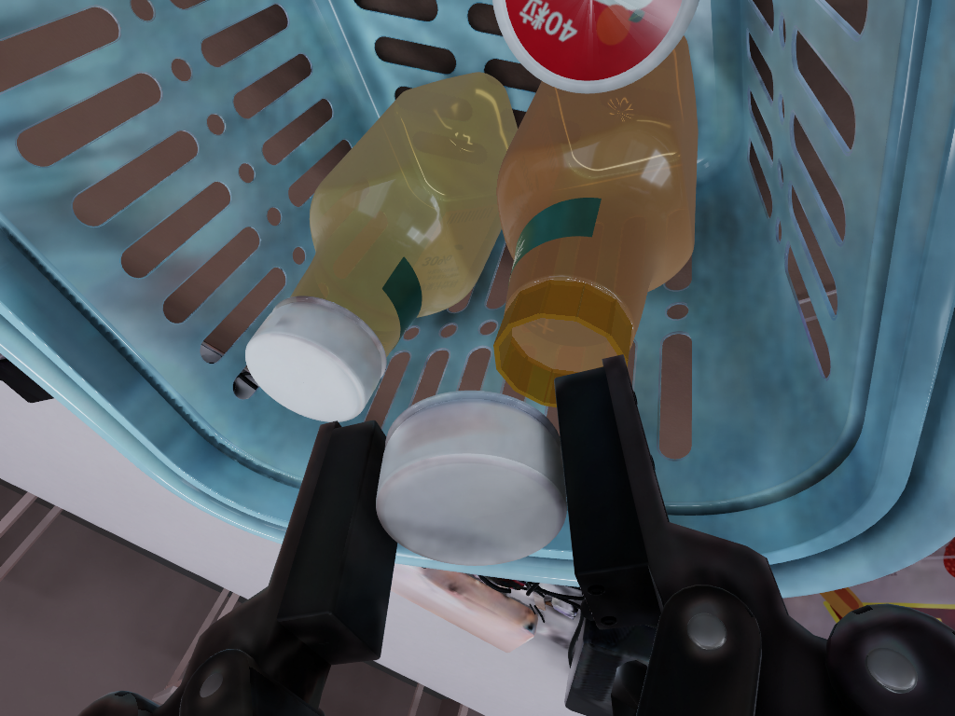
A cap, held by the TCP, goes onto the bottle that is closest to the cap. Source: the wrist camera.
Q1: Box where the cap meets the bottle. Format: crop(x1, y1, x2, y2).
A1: crop(380, 240, 740, 600)
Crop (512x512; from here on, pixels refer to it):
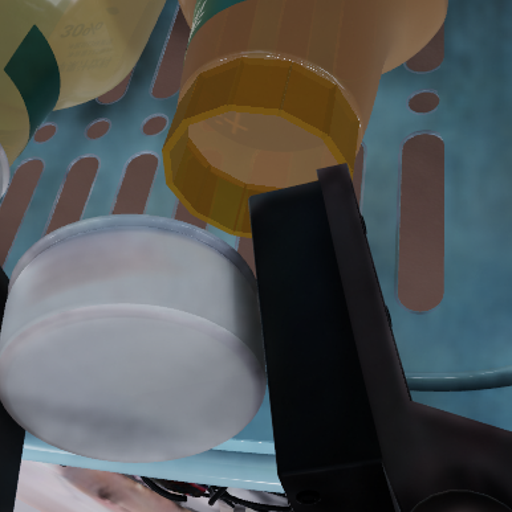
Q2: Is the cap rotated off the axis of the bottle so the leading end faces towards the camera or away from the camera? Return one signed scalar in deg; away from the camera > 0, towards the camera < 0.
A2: +8
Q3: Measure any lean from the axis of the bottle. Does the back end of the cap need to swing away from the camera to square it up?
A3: Yes
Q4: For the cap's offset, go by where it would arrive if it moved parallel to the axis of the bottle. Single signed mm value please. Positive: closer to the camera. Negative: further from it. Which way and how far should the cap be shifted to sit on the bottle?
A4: 6
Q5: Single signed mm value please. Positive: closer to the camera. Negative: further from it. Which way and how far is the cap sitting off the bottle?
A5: -6
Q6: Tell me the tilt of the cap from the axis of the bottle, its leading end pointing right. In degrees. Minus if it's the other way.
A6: -13
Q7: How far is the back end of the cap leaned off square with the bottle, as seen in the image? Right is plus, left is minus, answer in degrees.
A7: 13°
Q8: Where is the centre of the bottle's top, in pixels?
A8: (254, 178)
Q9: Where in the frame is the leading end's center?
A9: (133, 302)
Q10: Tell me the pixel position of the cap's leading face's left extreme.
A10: (8, 286)
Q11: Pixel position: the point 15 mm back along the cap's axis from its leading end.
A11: (130, 383)
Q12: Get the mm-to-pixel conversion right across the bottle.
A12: 5.9
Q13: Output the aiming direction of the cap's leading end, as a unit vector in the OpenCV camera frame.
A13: [0.03, -0.65, 0.76]
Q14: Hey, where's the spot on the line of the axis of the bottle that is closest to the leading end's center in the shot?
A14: (223, 305)
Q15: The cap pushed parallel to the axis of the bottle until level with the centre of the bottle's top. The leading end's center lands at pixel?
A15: (174, 180)
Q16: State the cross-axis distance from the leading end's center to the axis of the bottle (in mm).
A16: 15 mm
